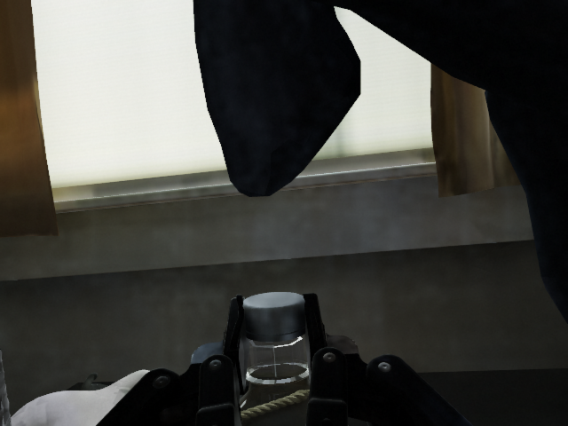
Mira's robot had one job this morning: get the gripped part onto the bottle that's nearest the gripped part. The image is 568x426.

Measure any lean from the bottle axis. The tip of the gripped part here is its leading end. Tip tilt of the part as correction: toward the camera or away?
As correction, the tip should be tilted 4° toward the camera.
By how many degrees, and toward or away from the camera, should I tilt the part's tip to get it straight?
4 degrees, toward the camera.
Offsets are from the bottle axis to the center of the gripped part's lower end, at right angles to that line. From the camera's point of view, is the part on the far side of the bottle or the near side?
The far side
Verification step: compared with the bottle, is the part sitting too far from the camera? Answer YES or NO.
YES
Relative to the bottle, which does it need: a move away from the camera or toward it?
toward
